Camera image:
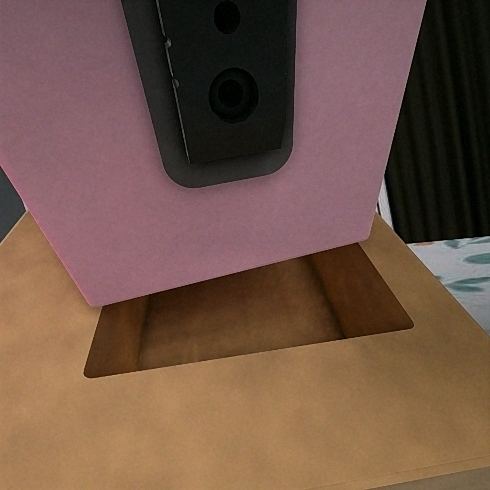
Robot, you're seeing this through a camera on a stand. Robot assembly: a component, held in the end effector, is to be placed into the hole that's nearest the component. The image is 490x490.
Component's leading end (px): (217, 202)
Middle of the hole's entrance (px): (240, 245)
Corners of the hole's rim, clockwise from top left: (135, 194), (315, 182), (423, 333), (81, 378)
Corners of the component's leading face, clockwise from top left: (118, 175), (280, 147), (375, 245), (90, 311)
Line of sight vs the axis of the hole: 51 degrees
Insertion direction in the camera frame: [0.00, 0.78, 0.62]
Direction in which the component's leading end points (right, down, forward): [0.08, 0.78, 0.62]
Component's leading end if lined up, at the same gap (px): (240, 228)
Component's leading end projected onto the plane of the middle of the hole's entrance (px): (218, 217)
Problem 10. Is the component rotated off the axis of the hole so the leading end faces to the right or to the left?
Right
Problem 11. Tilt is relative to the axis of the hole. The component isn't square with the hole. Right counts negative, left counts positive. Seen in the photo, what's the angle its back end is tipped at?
5°
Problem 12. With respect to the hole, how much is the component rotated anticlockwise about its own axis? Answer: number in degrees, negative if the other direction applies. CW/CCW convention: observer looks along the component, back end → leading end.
+6
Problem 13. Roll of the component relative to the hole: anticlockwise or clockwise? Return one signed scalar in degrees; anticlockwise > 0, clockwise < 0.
+6
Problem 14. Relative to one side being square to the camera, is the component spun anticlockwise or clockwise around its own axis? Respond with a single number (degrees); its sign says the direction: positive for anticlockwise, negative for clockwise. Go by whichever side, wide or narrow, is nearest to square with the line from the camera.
+5
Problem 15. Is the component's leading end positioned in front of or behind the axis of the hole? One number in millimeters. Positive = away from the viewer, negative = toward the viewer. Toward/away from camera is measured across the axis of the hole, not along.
+15.6
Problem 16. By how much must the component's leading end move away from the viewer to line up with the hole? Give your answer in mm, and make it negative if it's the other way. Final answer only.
-15.6
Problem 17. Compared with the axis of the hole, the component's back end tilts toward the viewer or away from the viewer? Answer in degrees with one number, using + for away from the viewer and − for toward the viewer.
0
